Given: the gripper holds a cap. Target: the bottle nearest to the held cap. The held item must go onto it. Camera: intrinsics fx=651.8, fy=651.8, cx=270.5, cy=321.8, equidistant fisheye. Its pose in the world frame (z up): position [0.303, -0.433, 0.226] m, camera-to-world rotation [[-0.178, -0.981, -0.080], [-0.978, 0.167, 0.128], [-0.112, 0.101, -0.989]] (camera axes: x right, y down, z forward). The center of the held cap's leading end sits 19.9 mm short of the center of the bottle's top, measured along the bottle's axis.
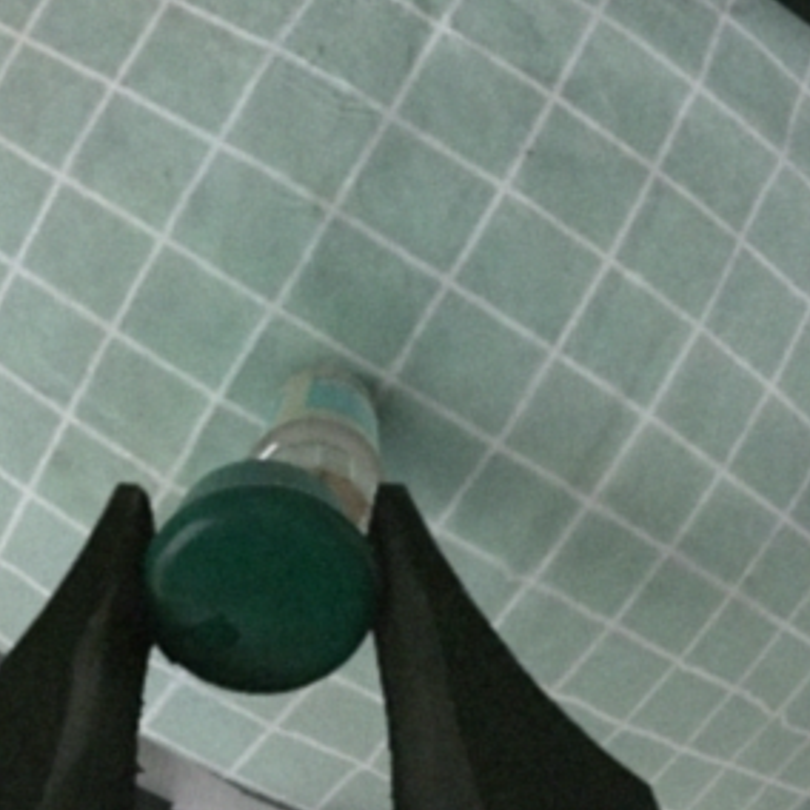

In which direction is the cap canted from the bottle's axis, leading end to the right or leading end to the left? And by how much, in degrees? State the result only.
5 degrees left
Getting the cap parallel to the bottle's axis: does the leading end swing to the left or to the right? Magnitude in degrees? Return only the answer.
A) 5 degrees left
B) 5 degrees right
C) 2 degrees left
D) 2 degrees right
B
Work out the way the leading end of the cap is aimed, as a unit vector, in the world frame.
[0.01, 0.09, -1.00]
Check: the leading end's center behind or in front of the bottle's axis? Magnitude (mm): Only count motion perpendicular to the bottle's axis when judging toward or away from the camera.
4.3 mm in front
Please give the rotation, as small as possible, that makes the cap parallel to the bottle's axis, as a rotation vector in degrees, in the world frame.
[-5, 0, 0]
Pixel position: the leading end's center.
(261, 544)
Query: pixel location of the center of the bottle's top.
(308, 530)
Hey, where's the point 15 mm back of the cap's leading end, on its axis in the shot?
(257, 582)
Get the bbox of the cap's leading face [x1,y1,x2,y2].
[170, 458, 352, 620]
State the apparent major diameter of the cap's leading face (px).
182
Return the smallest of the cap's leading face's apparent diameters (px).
162
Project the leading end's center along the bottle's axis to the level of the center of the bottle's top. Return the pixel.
(273, 504)
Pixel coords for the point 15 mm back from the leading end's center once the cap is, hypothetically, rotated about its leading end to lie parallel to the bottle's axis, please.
(249, 582)
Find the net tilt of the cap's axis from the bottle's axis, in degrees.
5
